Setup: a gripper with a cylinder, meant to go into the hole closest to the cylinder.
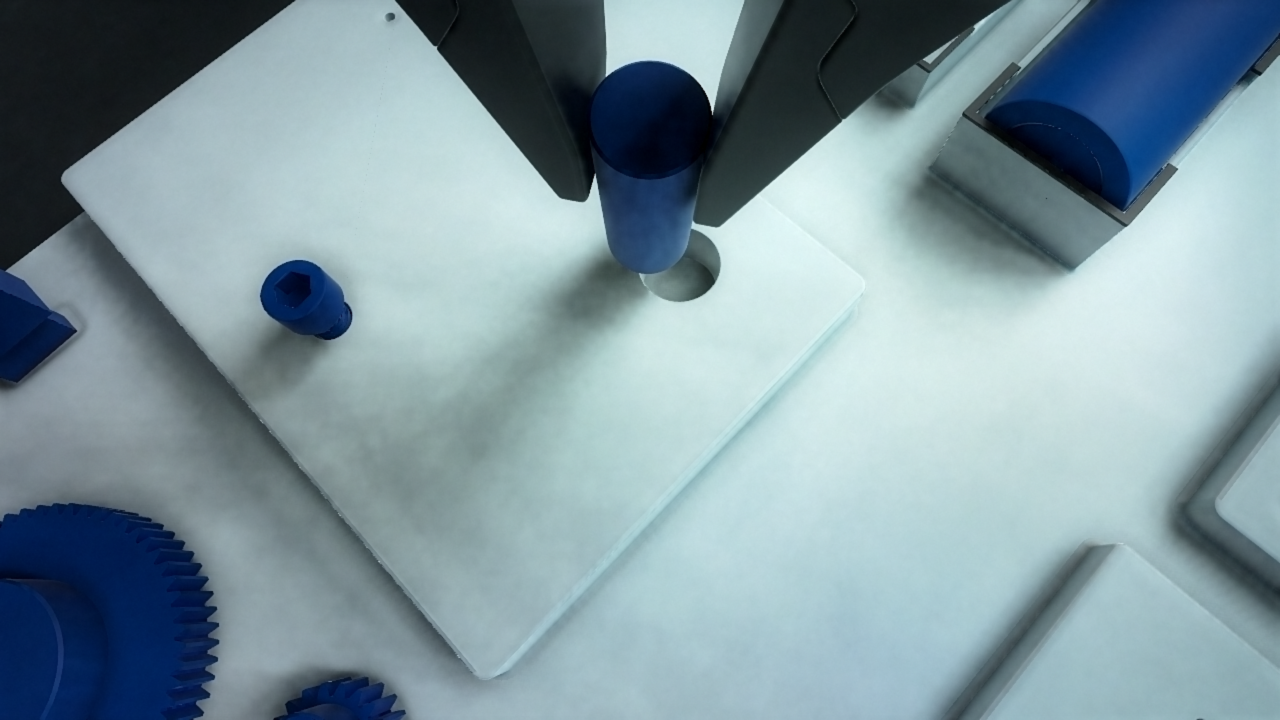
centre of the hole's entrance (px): (679,263)
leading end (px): (647,234)
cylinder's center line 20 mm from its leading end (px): (648,198)
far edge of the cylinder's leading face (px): (646,195)
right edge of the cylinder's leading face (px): (688,233)
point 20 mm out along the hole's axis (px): (679,213)
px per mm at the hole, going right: 4.9
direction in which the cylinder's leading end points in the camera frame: [0.01, 0.13, 0.99]
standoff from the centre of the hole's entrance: 8.0 mm
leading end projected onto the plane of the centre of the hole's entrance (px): (649,253)
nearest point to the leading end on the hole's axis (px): (679,245)
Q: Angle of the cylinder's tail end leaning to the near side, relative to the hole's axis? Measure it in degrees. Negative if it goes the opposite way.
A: 11
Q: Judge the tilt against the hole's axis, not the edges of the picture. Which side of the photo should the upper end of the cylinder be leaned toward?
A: The left.
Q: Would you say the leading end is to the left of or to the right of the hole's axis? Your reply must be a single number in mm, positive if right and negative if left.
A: -6.0
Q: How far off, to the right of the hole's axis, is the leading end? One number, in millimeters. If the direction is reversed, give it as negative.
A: -6.0
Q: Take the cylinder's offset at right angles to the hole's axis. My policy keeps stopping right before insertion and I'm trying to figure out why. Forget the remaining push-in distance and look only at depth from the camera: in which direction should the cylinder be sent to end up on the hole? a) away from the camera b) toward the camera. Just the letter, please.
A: b
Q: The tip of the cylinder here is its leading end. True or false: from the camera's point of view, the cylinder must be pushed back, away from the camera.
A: False
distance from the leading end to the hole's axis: 6.6 mm
